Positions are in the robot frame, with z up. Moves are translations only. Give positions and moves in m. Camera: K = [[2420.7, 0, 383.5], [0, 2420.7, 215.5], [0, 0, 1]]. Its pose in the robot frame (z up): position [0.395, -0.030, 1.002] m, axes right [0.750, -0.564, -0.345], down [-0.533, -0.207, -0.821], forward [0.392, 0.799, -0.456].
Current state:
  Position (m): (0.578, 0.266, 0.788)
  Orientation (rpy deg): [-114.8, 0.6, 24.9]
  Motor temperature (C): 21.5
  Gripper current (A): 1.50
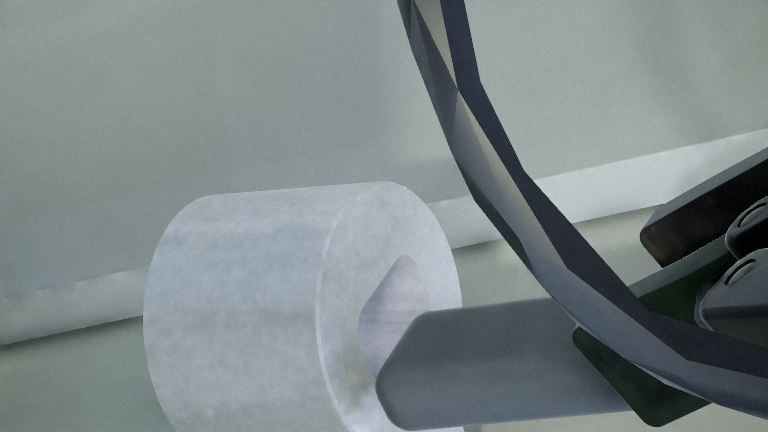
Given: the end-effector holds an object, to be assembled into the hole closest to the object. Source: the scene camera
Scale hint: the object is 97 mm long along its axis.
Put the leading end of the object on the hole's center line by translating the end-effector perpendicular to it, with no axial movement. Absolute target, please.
(0.593, 0.274, 0.788)
